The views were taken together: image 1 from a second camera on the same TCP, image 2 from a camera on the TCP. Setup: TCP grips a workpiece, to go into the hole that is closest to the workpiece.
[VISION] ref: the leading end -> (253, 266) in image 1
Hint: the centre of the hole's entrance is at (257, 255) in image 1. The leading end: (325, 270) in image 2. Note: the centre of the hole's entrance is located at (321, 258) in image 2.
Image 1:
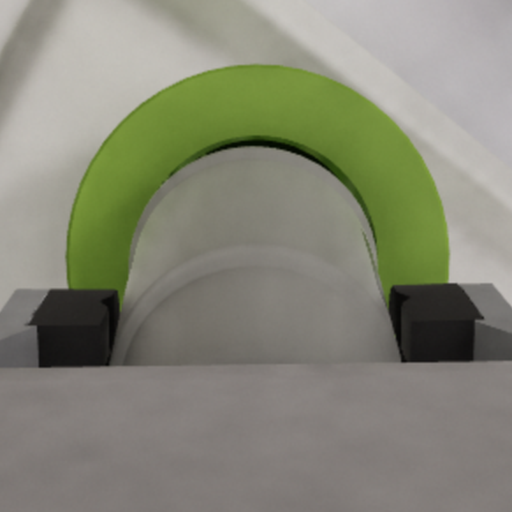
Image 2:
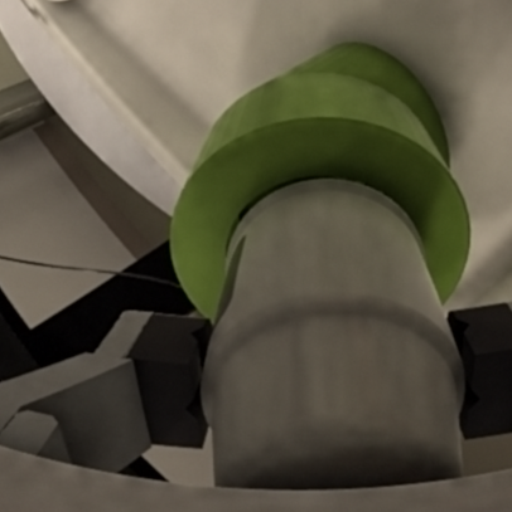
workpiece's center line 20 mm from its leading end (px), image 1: (253, 305)
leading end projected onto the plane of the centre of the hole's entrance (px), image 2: (324, 254)
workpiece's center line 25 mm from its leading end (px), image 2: (329, 324)
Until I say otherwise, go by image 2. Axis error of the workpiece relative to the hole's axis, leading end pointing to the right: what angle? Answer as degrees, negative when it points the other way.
0
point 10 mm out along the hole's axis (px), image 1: (257, 260)
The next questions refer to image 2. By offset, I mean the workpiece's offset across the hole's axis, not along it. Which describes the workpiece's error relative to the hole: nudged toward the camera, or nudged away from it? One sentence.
It's nudged toward the camera.
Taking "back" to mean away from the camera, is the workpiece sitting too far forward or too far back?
too far forward
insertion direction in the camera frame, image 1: [0.01, 0.06, 1.00]
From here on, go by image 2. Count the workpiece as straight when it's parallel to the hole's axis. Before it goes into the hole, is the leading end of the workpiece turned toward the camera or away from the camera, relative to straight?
away
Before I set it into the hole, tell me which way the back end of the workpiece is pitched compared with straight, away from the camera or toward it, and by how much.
Toward the camera by 12°
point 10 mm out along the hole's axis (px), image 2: (322, 283)
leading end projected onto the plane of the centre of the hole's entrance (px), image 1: (253, 262)
